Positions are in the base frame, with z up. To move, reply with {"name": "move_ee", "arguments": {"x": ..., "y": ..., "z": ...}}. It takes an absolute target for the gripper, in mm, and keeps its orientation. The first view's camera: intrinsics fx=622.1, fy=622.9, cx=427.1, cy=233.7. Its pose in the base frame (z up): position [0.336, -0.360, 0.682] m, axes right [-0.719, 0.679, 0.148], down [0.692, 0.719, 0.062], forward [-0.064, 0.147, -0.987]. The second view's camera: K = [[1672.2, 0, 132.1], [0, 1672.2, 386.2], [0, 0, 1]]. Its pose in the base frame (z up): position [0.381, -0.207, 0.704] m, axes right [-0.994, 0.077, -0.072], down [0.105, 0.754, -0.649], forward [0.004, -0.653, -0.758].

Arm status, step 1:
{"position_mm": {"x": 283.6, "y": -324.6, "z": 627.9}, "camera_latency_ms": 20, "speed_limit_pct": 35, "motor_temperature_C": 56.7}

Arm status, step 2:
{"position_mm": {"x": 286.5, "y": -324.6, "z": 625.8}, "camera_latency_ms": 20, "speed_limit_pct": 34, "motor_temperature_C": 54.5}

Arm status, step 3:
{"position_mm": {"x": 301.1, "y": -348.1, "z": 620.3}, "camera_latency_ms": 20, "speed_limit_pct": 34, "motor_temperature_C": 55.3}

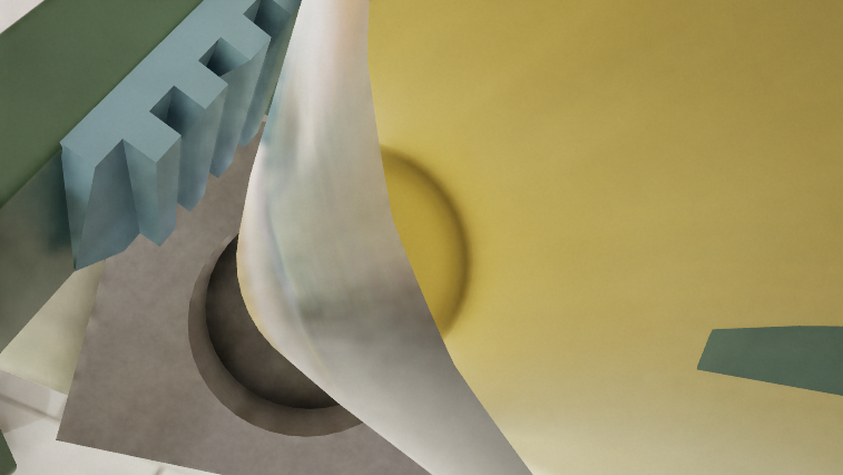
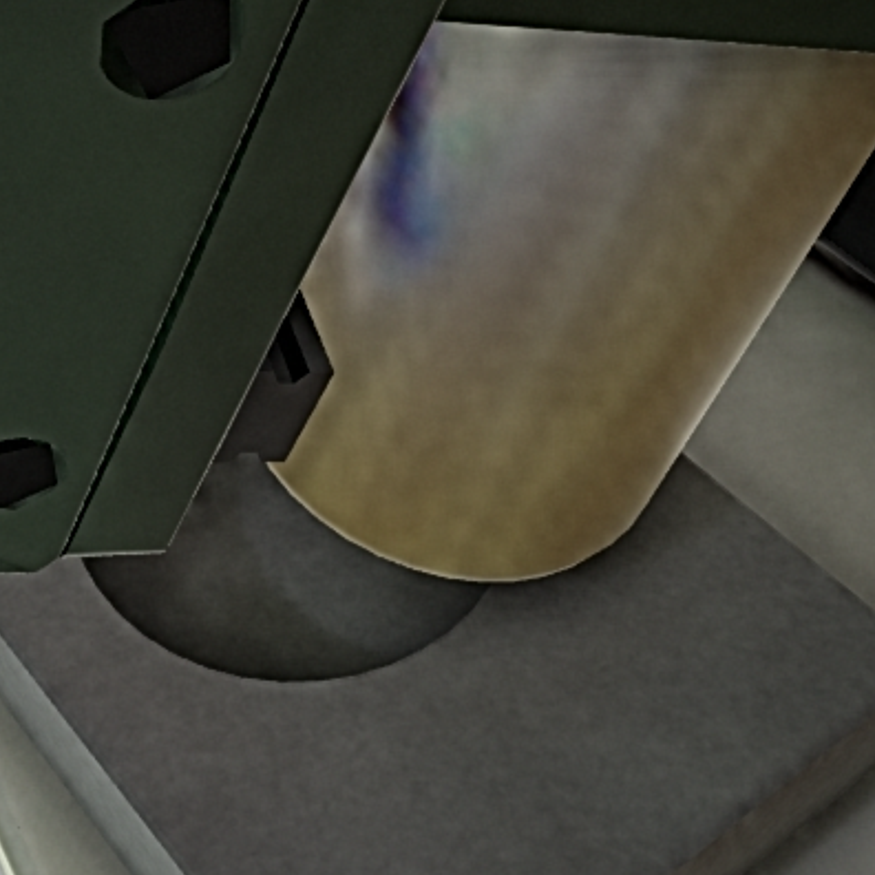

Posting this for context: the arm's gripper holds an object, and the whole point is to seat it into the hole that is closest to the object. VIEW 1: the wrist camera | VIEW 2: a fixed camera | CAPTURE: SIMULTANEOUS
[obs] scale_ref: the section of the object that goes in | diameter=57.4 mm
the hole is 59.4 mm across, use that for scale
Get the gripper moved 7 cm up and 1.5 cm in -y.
{"name": "move_ee", "arguments": {"x": 301.1, "y": -363.1, "z": 690.3}}
